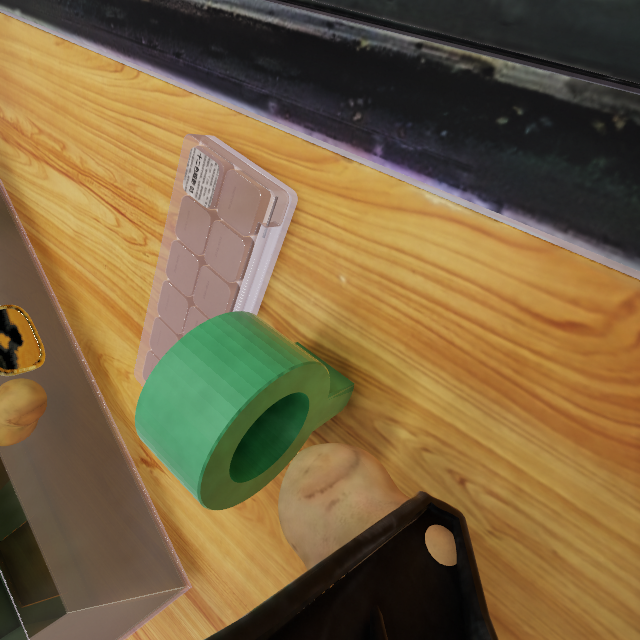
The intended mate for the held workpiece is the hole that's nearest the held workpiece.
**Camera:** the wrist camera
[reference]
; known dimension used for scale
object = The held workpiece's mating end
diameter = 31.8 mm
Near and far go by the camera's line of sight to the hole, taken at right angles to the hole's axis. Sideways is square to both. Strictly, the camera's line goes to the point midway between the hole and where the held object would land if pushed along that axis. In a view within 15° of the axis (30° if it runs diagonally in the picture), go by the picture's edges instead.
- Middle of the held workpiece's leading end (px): (302, 454)
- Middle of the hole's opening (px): (271, 437)
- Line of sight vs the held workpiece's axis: 62°
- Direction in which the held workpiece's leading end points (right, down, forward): [-0.54, -0.56, 0.63]
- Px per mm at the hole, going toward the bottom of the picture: 3.4
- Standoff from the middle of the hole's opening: 10.6 mm
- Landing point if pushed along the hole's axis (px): (276, 431)
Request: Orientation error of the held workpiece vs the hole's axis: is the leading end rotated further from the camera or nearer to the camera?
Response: Further
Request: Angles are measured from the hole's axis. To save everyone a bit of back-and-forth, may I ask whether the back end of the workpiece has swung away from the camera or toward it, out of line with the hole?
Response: Toward
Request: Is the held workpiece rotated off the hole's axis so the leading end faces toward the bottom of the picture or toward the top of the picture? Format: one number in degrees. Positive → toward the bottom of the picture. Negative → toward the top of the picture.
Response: -12
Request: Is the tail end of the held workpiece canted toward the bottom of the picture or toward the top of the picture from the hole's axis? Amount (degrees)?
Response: Down, 12°
